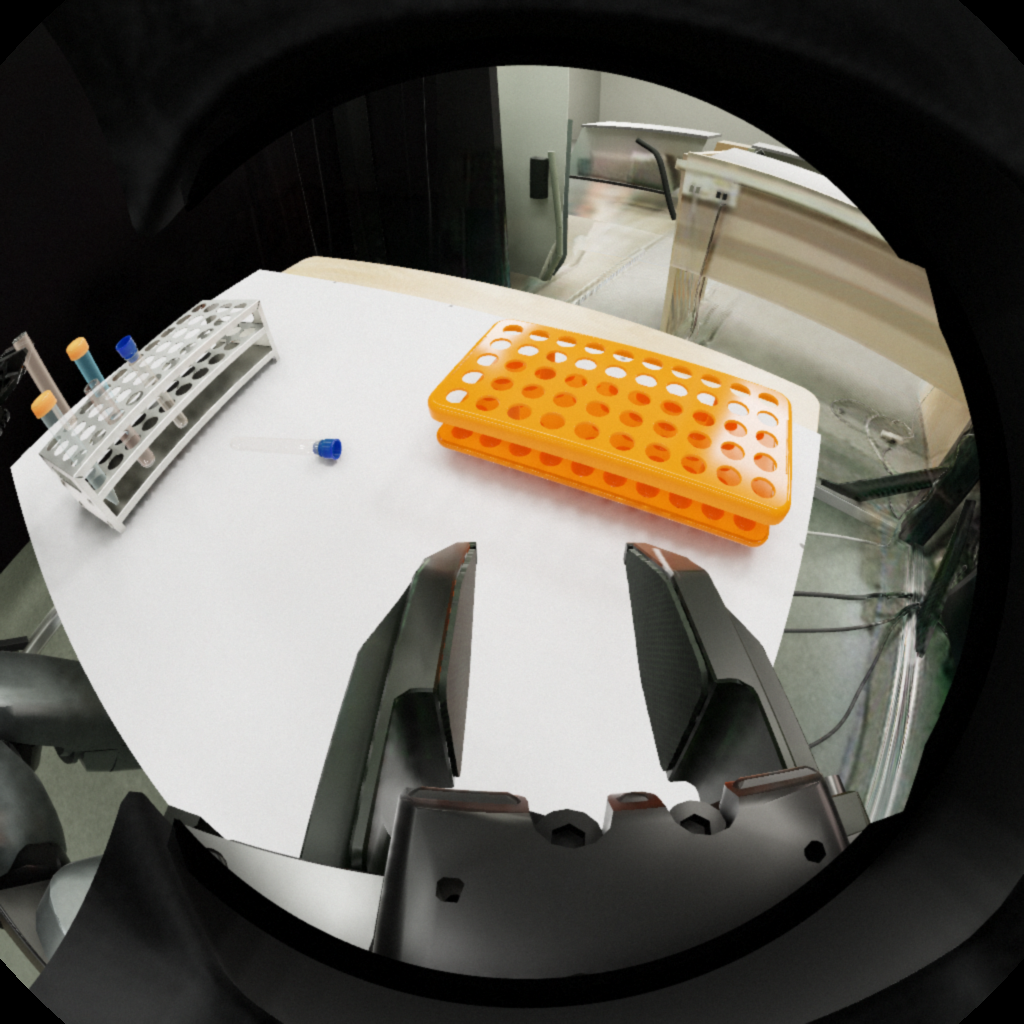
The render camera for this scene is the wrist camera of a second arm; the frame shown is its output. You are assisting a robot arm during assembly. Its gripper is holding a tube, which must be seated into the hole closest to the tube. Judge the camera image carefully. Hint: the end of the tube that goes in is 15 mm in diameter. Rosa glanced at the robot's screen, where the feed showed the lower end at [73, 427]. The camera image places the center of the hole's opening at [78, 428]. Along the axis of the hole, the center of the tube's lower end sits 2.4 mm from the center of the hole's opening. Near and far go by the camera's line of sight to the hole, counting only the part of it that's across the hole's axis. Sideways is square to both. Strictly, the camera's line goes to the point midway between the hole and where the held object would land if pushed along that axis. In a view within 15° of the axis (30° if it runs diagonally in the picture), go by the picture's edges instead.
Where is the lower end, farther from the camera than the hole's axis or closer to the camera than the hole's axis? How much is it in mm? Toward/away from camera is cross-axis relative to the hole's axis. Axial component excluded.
Can't tell exactly from this view: probably between 1.0 mm closer and 11.0 mm farther. A closer look or another angle would help.
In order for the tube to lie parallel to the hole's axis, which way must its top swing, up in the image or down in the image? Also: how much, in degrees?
Down, 2 deg
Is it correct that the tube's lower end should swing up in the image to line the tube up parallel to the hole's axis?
Yes
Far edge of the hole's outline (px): [76, 425]
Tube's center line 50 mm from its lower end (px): [45, 384]
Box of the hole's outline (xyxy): [71, 421, 85, 436]
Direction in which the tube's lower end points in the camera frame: [0.02, 0.63, 0.78]
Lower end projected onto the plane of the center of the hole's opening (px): [74, 429]
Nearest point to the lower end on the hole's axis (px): [77, 426]
